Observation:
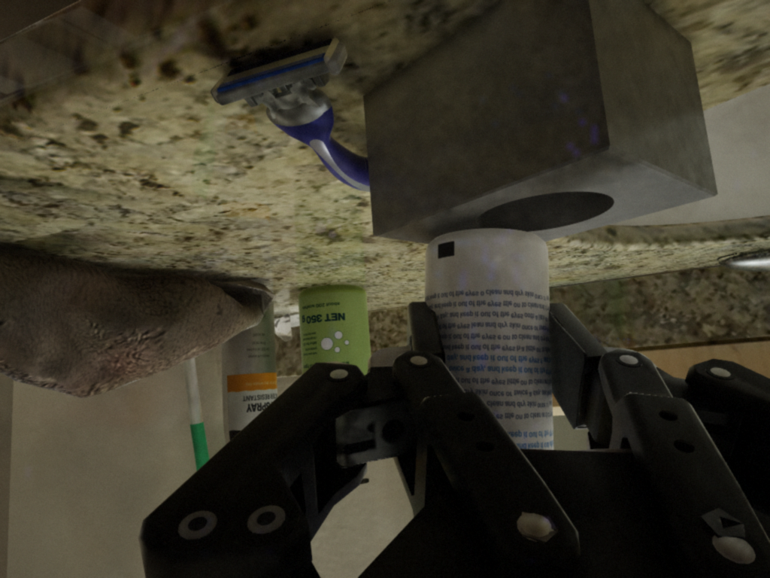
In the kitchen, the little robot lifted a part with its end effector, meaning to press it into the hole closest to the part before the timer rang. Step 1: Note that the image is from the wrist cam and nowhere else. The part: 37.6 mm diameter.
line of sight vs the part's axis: 76 degrees
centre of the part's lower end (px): [485, 241]
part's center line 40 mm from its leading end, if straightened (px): [498, 369]
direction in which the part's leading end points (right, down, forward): [0.02, -0.99, 0.16]
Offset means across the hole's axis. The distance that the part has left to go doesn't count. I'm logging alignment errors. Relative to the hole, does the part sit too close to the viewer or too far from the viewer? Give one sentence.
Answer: It sits too far from the viewer.
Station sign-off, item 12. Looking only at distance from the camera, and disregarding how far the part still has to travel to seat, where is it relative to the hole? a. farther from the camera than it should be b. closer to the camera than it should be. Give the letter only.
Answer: a
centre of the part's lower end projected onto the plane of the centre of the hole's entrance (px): [484, 230]
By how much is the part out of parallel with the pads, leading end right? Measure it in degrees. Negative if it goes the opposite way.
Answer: +1
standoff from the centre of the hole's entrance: 3 mm
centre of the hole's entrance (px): [542, 214]
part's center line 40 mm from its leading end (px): [486, 370]
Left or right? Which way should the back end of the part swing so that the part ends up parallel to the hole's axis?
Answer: right
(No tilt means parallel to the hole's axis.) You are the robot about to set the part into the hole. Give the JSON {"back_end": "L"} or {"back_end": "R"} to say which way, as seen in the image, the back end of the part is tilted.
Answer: {"back_end": "L"}
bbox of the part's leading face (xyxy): [428, 225, 544, 253]
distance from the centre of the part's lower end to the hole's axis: 20 mm
